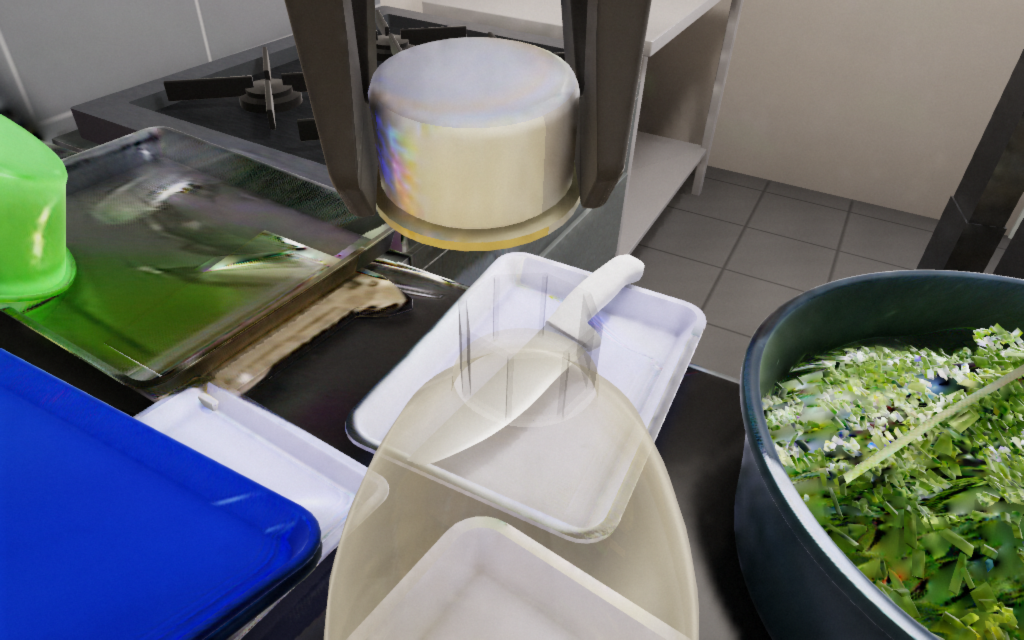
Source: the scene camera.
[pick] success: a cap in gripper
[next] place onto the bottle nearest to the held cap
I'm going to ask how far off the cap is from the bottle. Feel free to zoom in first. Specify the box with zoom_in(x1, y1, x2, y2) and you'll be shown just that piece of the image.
zoom_in(220, 0, 720, 500)
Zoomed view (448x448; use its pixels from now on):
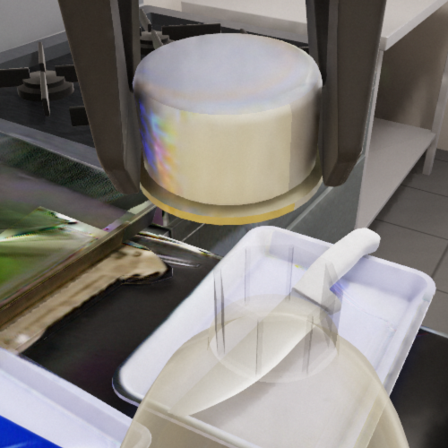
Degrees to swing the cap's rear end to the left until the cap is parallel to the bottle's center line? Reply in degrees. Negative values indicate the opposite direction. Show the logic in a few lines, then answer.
Lower end at (230, 167)
10 mm back along its center line: (229, 115)
If it were straight, that would be at (230, 112)
The difference has a component of 1.4 px to the left
At about 6.05 px/mm, that's 1.4 / 6.05 = 0.2 mm
Its rear end leans asin(0.2 / 10) = 1° that way, so its lower end points to the right
So: -1
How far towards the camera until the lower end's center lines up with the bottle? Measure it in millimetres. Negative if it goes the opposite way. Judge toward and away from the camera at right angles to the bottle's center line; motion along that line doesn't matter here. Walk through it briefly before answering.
Lower end at (230, 167), bottle at (277, 279)
Gap along the axis ≈ 21.3 mm
Pushed straight on, it lands at (230, 265)
Its miss has a component of 13.0 px further from the camera
Scale that way ≈ 3.06 px/mm
Offset = 13.0 / 3.06 = 4.2 mm
So: 4.2
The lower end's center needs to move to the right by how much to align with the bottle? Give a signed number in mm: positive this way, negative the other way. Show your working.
Lower end at (230, 167), bottle at (277, 279)
Gap along the axis ≈ 21.3 mm
Pushed straight on, it lands at (230, 265)
Its miss has a component of 46.9 px to the left
Scale that way ≈ 5.13 px/mm
Offset = 46.9 / 5.13 = 9.1 mm
So: 9.1
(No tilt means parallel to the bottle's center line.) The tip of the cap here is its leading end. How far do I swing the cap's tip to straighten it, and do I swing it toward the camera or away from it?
6°, toward the camera
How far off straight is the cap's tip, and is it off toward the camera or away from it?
6°, away from the camera
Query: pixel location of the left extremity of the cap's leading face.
(137, 166)
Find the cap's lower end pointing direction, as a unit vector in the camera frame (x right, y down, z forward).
[-0.01, 0.72, 0.70]
